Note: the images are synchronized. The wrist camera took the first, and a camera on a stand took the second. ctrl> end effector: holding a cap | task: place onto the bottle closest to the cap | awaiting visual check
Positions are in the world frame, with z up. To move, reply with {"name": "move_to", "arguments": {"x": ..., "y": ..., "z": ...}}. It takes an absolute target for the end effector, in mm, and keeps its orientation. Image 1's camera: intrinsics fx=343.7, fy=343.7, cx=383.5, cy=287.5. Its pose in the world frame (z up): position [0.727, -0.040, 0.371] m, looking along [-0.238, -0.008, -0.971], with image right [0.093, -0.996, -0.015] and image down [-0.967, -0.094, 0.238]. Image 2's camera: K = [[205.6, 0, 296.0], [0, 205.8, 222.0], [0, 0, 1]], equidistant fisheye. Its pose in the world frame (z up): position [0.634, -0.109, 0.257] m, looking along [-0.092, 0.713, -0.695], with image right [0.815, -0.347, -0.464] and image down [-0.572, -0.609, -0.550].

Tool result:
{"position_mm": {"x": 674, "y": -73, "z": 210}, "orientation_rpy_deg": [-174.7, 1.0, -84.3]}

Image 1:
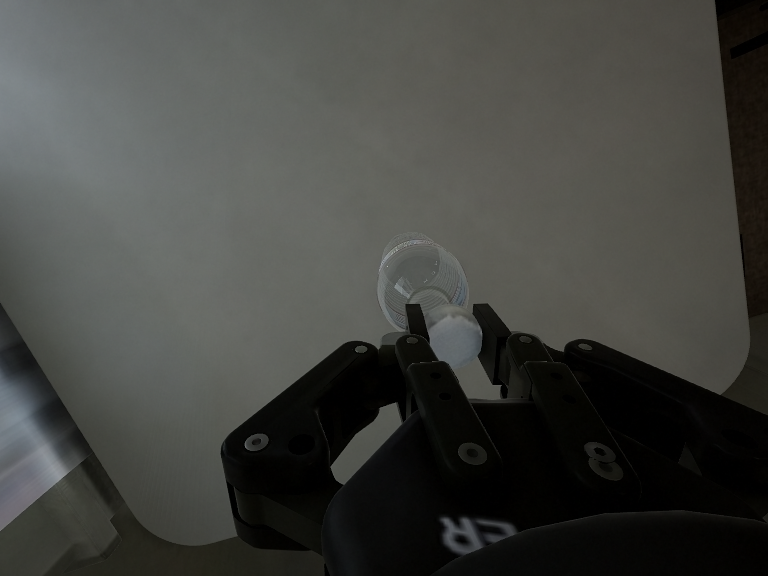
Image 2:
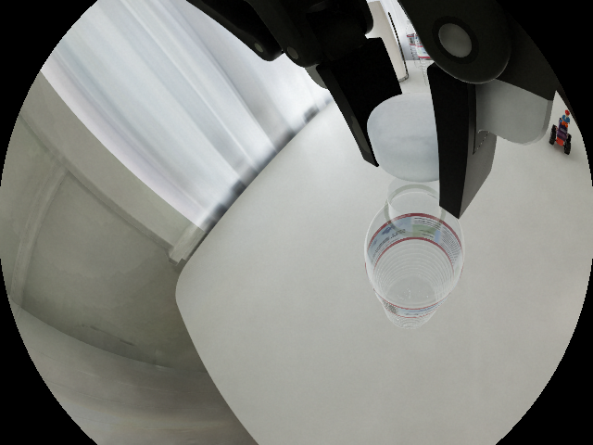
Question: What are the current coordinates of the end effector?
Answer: {"x": 674, "y": -73, "z": 210}

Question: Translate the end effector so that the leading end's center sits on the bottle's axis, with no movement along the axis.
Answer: {"name": "move_to", "arguments": {"x": 674, "y": -68, "z": 210}}

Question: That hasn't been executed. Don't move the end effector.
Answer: {"name": "move_to", "arguments": {"x": 674, "y": -73, "z": 210}}
